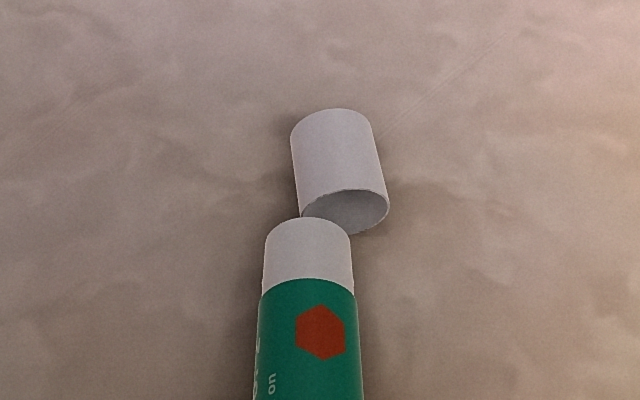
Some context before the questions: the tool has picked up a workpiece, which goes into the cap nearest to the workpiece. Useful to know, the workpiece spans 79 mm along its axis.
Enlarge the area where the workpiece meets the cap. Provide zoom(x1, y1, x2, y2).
zoom(210, 70, 540, 400)
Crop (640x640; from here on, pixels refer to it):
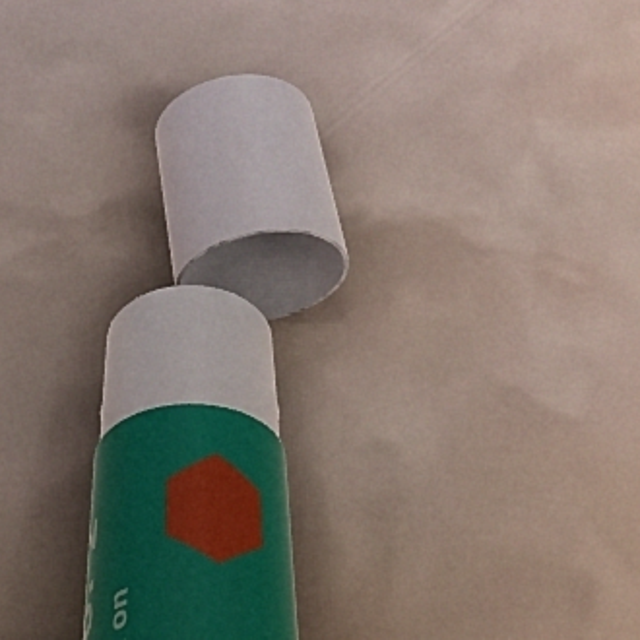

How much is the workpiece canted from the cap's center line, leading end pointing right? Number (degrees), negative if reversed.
+6

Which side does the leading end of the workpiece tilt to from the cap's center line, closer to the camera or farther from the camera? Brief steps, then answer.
If it were straight, the workpiece would be seen about 62° from end-on
It's seen about 50° from end-on
Its rear end leans 62 - 50 = 12° closer to the camera, so its leading end points farther from the camera
Answer: Farther

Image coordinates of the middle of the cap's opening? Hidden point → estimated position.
[262, 278]

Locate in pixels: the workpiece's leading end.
[189, 339]

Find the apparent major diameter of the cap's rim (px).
167

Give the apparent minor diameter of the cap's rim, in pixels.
84

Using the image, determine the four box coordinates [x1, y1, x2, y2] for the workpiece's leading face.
[107, 283, 270, 389]

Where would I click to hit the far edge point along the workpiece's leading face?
[198, 389]

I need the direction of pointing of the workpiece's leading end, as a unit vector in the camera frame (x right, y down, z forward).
[-0.02, -0.71, 0.70]

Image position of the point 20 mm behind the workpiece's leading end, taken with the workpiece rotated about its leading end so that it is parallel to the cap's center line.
[215, 513]

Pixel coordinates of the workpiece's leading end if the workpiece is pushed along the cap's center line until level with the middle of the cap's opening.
[183, 294]
